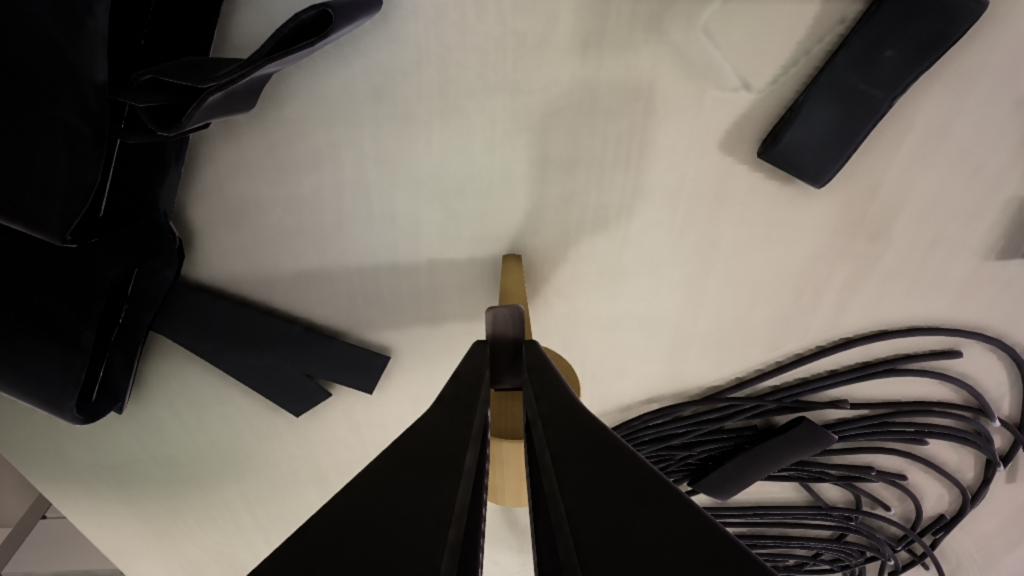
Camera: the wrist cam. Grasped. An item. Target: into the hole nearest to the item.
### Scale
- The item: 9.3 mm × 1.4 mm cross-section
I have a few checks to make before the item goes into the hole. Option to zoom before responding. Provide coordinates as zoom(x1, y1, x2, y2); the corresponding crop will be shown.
zoom(400, 250, 660, 510)
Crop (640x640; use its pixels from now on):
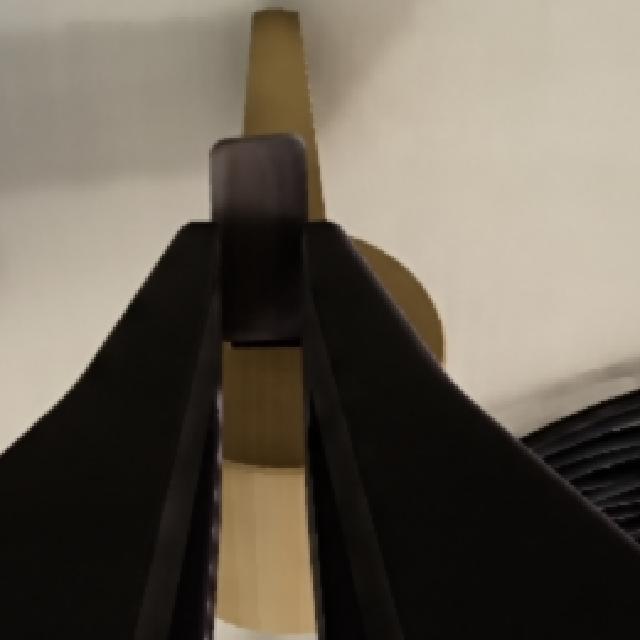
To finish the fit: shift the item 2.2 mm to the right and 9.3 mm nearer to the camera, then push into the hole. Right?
No. That move goes the wrong way. Tilt the item's back end 17° nearer to the camera, pivoting on its leading end. Twist it 2° clockwise, as seen from its back end. Shift the item 2.2 mm to the right and 9.3 mm further from the camera. Then slide it straight in.
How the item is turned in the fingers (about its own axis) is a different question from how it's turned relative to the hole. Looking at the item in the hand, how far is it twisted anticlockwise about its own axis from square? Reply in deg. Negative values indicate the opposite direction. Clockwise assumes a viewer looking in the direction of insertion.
2
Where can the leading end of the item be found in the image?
(261, 336)
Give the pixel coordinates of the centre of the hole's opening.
(284, 334)
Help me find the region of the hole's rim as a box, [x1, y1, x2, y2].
[229, 321, 339, 348]
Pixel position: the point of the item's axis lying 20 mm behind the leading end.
(254, 138)
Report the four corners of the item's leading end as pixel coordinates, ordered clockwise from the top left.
(211, 334), (310, 329), (311, 337), (211, 342)
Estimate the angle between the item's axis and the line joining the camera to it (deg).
58°
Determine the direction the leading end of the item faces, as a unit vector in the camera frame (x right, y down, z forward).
[0.03, 0.93, 0.36]
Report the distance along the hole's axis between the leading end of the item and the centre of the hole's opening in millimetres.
10.2 mm
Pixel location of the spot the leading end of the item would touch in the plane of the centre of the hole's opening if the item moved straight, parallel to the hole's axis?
(264, 407)
